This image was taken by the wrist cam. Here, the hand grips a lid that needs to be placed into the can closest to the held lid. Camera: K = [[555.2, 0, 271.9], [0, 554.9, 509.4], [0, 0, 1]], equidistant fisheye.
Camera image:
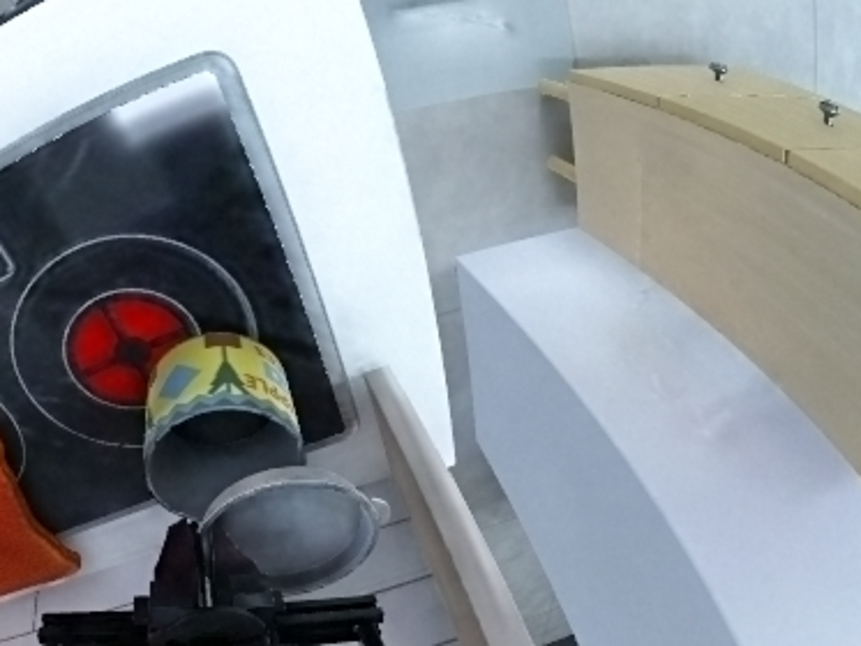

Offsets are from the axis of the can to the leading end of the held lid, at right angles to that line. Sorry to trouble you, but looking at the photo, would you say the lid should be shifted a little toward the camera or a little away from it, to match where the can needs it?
toward
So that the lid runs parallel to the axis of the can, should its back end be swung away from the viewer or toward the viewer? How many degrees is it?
toward, 1°
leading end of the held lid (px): (284, 525)
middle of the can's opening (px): (225, 470)
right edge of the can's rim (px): (301, 459)
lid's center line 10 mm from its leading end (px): (288, 547)
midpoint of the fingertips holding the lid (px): (201, 548)
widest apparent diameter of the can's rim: 152 px
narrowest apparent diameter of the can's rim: 110 px
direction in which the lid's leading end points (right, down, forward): [-0.13, -0.75, 0.65]
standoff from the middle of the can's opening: 29 mm
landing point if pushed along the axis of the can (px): (273, 469)
